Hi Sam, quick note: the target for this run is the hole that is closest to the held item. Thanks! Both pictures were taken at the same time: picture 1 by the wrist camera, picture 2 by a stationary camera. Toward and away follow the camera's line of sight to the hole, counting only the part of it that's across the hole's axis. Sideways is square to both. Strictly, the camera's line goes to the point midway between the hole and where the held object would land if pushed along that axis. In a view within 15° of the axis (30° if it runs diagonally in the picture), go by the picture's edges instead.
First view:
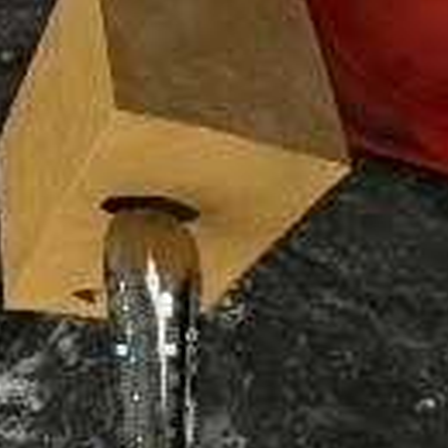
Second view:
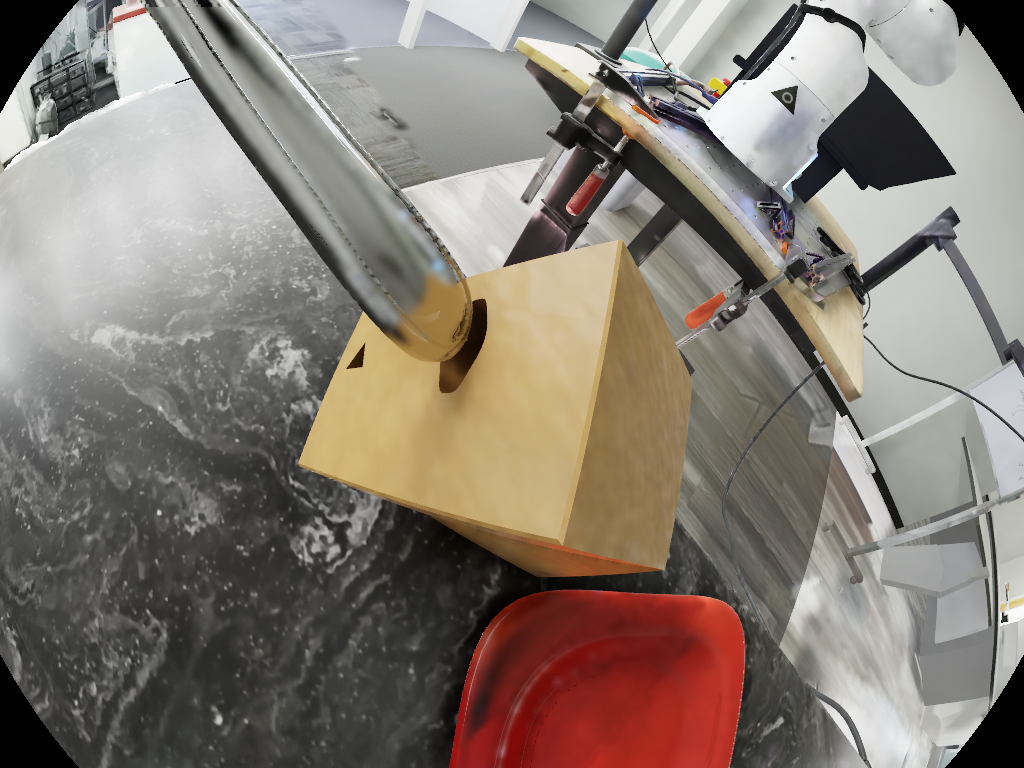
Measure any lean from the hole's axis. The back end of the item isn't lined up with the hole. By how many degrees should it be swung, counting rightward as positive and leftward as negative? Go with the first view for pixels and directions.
+3°

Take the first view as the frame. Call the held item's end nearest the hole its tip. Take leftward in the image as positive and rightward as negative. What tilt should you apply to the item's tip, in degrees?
3°

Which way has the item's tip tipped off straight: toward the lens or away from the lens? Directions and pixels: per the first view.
Away from the lens, by 9°.

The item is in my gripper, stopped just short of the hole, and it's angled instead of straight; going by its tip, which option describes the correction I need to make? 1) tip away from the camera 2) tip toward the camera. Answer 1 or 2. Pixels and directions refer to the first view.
2

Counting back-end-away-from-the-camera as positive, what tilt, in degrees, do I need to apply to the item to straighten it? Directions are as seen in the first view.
9 degrees
